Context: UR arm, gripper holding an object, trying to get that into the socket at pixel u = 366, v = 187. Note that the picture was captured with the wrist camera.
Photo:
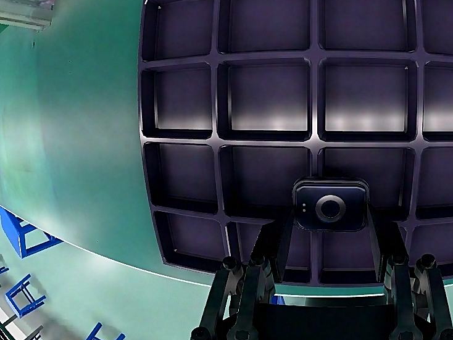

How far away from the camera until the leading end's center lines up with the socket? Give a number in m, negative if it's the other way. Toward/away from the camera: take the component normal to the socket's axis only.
-0.006
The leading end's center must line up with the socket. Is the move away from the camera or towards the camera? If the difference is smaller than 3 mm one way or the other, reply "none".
Towards
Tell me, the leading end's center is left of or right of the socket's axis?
Left
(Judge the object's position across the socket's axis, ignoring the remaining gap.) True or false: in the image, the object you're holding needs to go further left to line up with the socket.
False
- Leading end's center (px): [330, 202]
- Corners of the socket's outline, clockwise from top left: [317, 147], [416, 147], [409, 221], [317, 222]
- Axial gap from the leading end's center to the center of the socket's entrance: 0.003 m
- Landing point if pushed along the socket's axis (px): [330, 201]
